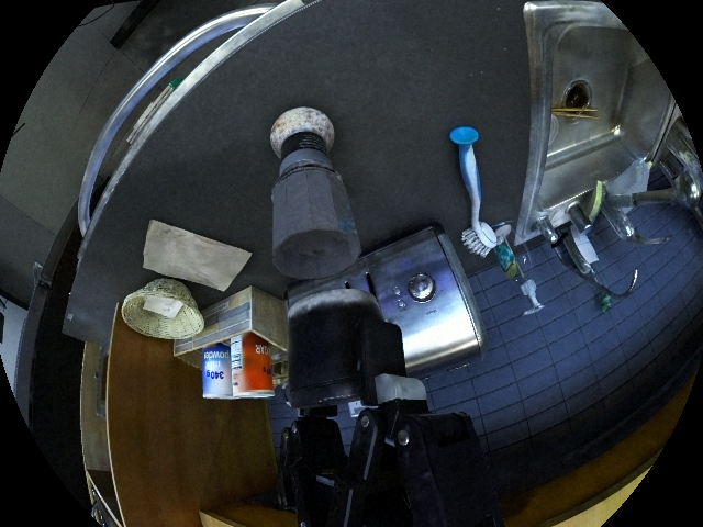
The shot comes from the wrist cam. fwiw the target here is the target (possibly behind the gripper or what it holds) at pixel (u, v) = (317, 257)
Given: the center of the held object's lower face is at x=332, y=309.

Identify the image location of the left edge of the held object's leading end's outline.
x=288, y=315
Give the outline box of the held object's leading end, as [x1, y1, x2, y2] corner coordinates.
[288, 287, 375, 324]
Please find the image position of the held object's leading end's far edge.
x=334, y=323
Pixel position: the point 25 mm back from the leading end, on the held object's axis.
x=340, y=351
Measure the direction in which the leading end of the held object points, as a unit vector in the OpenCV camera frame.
[-0.20, -0.83, 0.53]
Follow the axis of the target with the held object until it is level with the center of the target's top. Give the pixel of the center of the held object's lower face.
x=326, y=274
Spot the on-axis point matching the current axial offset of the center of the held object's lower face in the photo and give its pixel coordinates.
x=322, y=295
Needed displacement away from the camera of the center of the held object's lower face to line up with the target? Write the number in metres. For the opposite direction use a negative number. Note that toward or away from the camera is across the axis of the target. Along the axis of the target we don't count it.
-0.0193
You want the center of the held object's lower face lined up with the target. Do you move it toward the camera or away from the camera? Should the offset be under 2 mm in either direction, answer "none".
Toward
